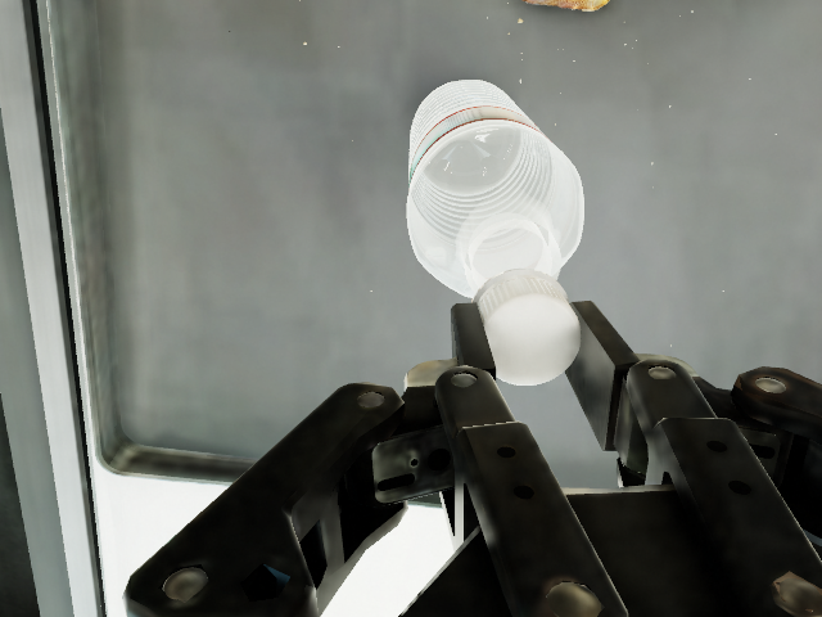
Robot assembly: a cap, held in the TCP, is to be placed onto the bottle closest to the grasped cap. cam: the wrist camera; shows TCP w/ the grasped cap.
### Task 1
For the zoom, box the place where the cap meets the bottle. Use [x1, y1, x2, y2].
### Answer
[410, 170, 650, 410]
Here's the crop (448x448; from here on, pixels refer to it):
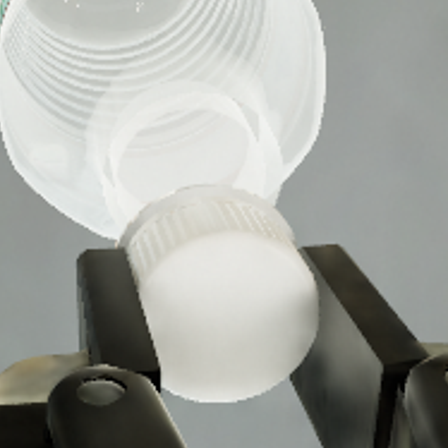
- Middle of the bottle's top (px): [190, 179]
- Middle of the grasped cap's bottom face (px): [202, 271]
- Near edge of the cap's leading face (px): [176, 187]
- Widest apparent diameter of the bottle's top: 153 px
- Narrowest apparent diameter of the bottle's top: 137 px
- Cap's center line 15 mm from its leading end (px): [224, 318]
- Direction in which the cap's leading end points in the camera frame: [-0.04, -0.40, 0.91]
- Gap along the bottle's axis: 9.3 mm
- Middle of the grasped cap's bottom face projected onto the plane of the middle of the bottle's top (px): [194, 244]
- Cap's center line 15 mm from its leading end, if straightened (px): [217, 322]
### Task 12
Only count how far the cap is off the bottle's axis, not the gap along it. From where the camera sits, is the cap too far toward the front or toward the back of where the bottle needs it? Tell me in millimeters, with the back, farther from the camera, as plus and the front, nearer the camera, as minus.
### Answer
+10.3 mm
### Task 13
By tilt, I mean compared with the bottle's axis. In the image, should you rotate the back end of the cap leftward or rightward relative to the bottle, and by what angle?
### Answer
Leftward, 4°
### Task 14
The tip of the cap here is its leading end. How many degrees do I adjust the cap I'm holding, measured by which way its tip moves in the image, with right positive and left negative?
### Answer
4°
